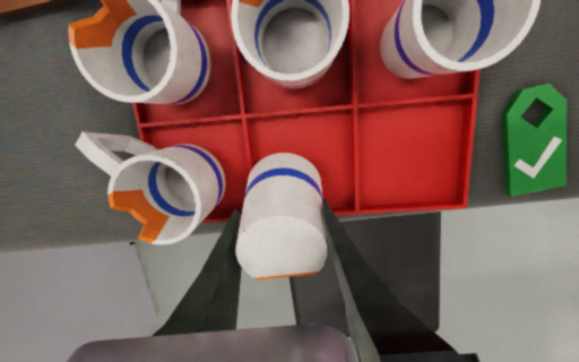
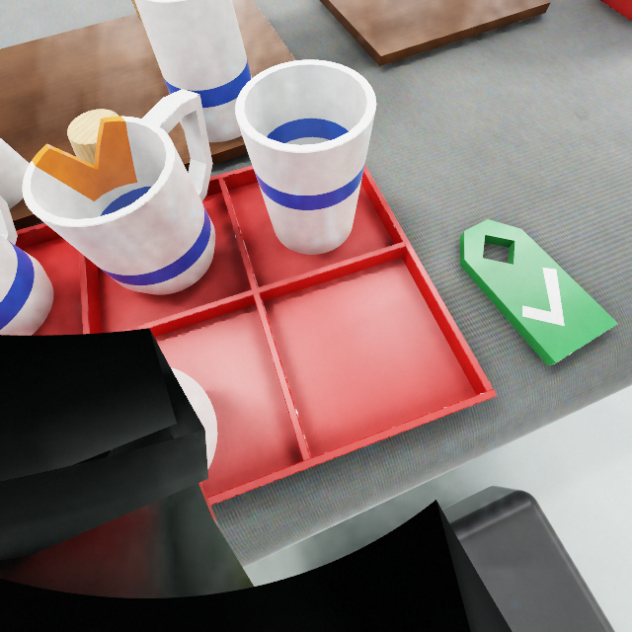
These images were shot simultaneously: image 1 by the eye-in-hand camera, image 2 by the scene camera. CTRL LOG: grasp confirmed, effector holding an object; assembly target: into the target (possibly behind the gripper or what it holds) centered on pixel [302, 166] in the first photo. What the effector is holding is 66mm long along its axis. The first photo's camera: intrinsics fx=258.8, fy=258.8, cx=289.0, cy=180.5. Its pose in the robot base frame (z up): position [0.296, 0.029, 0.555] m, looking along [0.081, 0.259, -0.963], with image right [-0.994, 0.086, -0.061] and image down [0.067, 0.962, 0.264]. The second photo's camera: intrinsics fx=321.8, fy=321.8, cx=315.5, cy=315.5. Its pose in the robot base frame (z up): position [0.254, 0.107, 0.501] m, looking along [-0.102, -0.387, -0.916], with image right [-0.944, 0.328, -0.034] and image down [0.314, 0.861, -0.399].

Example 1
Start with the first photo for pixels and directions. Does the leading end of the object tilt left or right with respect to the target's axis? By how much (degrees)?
Left, 3 deg
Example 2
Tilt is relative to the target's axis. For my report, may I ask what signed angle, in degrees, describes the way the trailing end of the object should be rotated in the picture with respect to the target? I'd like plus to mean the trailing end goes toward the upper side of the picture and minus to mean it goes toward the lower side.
+12°
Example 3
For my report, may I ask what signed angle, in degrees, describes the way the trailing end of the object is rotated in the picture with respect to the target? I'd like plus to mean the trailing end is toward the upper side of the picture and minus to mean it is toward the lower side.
-12°
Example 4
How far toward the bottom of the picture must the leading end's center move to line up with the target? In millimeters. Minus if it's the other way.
-12.8
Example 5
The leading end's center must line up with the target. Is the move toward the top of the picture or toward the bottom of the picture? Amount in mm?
Up, 12.8 mm
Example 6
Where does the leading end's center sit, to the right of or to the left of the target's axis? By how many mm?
Left, 12.4 mm
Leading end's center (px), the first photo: (284, 187)
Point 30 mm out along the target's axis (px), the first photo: (301, 176)
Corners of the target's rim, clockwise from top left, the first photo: (245, 117), (353, 108), (355, 211), (257, 216)
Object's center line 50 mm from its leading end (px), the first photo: (282, 232)
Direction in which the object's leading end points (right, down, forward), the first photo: [0.00, -0.47, 0.89]
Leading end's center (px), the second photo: (143, 437)
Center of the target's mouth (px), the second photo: (188, 399)
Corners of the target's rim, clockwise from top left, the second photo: (89, 346), (253, 294), (304, 461), (101, 538)
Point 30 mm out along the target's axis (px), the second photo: (151, 384)
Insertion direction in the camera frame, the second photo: [0.03, 0.40, 0.92]
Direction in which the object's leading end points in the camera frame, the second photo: [-0.07, 0.21, 0.97]
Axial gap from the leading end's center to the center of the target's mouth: 11.9 mm
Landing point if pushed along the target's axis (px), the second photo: (159, 439)
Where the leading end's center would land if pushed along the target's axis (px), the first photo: (285, 182)
